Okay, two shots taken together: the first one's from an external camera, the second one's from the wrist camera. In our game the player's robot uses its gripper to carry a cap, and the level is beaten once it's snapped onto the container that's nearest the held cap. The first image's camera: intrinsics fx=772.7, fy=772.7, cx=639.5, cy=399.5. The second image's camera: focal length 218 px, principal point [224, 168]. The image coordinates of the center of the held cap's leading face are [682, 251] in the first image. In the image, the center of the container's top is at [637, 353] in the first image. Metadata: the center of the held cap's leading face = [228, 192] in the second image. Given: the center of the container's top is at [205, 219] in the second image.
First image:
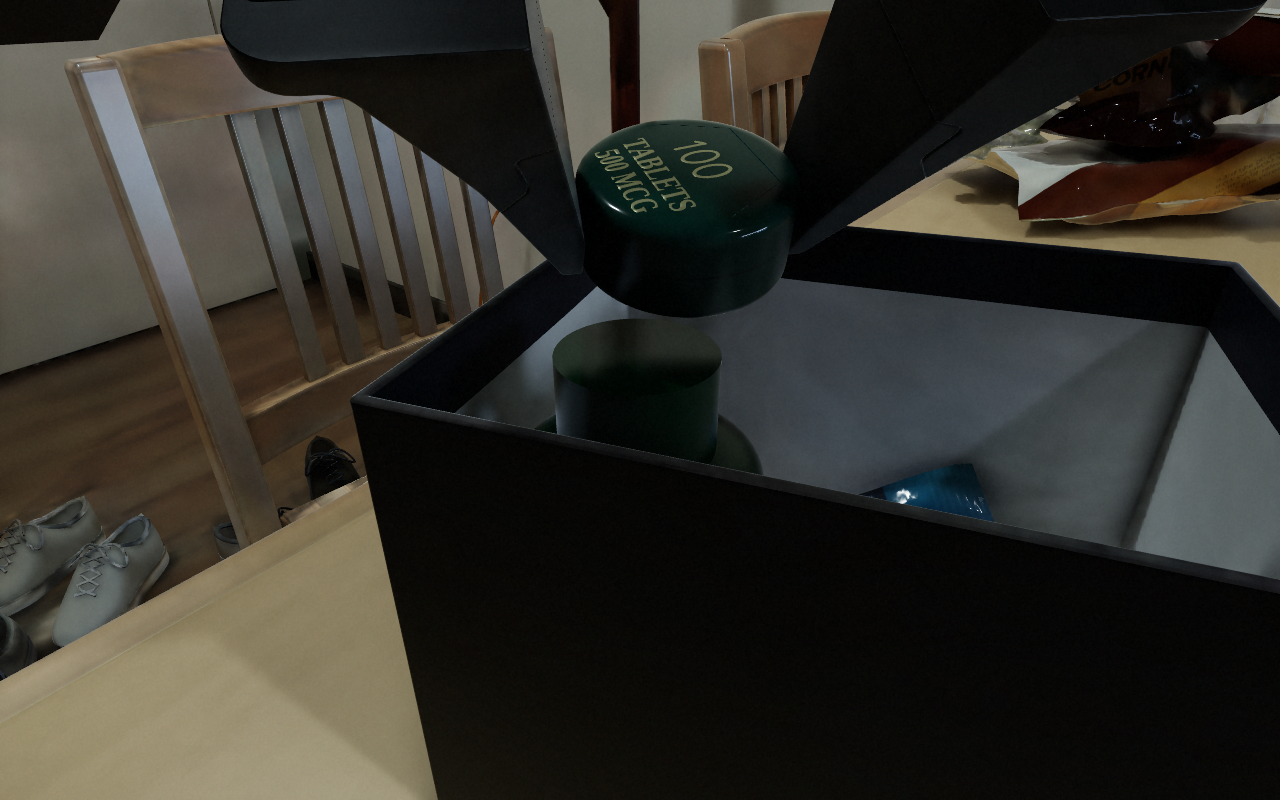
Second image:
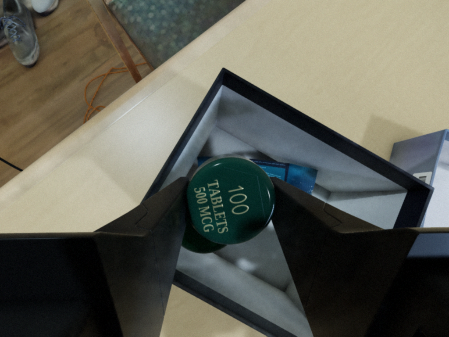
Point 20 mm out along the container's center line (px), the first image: [637, 248]

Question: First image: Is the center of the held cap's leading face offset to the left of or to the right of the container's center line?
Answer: Right

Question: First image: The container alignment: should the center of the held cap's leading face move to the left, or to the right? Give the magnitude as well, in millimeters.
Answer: 8.3 mm left
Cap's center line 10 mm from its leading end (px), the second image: [229, 198]
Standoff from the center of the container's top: 13.6 mm
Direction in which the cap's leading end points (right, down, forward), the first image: [-0.01, 0.68, 0.74]

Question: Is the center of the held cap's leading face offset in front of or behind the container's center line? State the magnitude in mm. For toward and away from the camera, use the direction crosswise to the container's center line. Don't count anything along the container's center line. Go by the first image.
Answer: 16.8 mm behind

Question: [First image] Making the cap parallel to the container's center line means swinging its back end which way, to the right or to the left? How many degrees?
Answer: 1° left

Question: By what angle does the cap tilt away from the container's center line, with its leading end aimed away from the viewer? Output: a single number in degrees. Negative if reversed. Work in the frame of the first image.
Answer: 17
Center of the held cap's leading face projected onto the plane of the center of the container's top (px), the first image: [680, 316]
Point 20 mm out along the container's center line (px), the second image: [205, 224]
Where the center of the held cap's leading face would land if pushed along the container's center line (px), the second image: [225, 192]
